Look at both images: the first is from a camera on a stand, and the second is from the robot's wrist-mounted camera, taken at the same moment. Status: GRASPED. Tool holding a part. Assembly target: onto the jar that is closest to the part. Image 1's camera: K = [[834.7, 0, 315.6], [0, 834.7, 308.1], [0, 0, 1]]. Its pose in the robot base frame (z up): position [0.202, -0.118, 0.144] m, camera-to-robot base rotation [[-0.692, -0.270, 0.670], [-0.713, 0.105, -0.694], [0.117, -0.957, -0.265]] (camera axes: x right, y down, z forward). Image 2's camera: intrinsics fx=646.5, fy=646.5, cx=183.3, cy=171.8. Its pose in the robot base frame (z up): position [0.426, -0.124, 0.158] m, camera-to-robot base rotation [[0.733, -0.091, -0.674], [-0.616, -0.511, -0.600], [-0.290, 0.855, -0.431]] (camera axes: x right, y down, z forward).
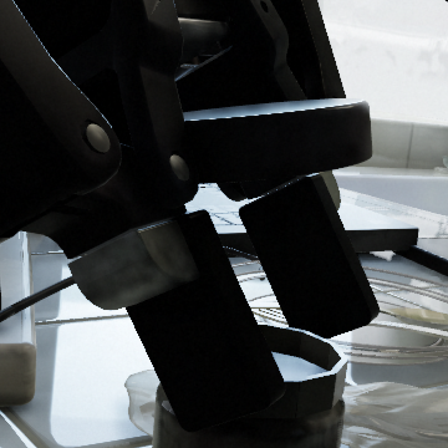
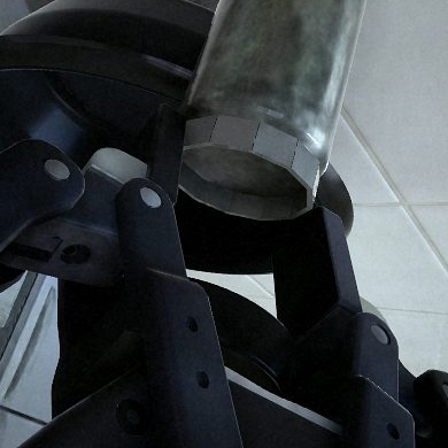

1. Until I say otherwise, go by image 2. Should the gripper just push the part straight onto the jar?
No. Tilt the part's tail end 12° farther from the camera, pivoting on its leading end. Move the part 3.0 mm farther from the camera. Then slide it straight on.

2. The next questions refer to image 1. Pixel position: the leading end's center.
x=261, y=165

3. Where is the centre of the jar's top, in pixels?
x=257, y=348

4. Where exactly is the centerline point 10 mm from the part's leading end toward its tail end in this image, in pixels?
x=255, y=114

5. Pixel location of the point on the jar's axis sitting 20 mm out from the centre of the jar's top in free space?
x=267, y=256

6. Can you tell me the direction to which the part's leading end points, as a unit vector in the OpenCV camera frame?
[0.09, 0.95, 0.28]

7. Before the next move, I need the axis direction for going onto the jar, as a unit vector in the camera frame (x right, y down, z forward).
[-0.12, 0.96, 0.27]

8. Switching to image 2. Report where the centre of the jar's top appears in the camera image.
x=237, y=185

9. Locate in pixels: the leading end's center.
x=196, y=328

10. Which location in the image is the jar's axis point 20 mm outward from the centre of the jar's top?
x=216, y=257

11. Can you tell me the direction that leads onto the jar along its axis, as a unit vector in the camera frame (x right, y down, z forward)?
[0.29, -0.85, 0.43]

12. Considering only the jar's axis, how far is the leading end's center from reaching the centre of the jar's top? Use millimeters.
38.2 mm

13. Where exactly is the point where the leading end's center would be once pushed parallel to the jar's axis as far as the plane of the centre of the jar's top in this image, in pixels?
x=239, y=180

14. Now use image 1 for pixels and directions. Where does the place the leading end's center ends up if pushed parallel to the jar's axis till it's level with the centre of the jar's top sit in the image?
x=243, y=346

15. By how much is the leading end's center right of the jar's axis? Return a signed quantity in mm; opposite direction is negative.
-3.0

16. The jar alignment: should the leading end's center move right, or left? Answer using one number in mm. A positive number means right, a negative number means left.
+3.0
